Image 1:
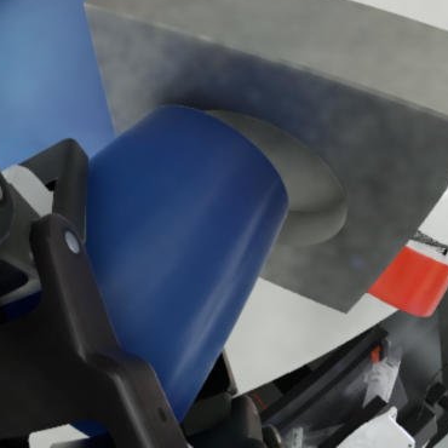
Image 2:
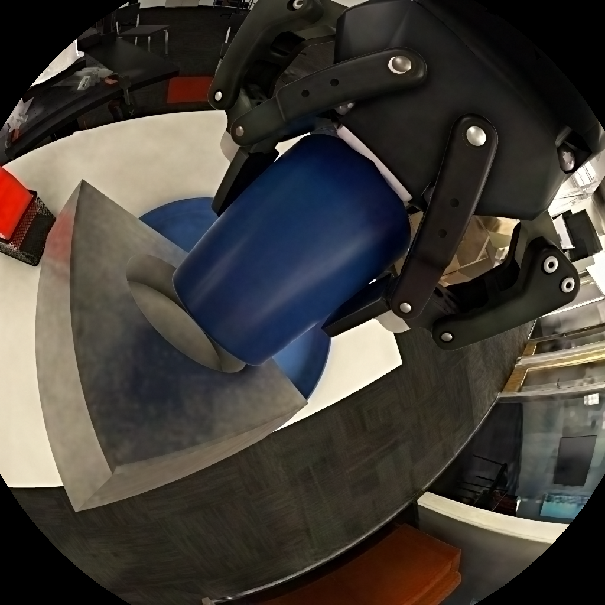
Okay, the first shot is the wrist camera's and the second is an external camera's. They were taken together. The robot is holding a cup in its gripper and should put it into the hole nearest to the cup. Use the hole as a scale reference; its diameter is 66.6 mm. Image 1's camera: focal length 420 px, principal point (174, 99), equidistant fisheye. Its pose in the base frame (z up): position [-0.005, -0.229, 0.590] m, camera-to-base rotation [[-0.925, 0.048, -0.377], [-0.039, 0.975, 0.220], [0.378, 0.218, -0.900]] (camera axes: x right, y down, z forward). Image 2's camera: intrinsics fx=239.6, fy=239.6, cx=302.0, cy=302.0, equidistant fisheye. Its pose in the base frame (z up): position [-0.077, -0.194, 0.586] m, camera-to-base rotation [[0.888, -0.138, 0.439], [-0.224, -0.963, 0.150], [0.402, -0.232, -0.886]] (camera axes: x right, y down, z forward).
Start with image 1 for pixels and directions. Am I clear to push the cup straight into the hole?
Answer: Not yet. Swing the cup's back end 4° right and 3° closer to the camera, pivoting on its leading end. Move the cup 13.9 mm right. Then slide it straight in.
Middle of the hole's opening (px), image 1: (250, 187)
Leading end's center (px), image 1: (212, 169)
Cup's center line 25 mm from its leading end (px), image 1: (168, 226)
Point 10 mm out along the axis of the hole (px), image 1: (237, 209)
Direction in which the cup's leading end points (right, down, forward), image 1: [0.58, -0.62, 0.53]
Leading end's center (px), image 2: (217, 319)
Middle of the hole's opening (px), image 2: (190, 308)
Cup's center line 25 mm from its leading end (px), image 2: (256, 281)
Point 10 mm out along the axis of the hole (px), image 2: (206, 292)
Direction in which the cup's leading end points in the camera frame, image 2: [-0.73, 0.69, -0.07]
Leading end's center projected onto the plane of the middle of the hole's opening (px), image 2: (213, 322)
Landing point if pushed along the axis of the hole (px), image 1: (216, 164)
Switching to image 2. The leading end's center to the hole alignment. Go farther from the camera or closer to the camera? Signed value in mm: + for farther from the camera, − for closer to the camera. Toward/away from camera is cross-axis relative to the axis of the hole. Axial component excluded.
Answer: -7.5
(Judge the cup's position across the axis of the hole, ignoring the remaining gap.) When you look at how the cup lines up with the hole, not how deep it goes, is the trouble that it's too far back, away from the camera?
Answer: Yes
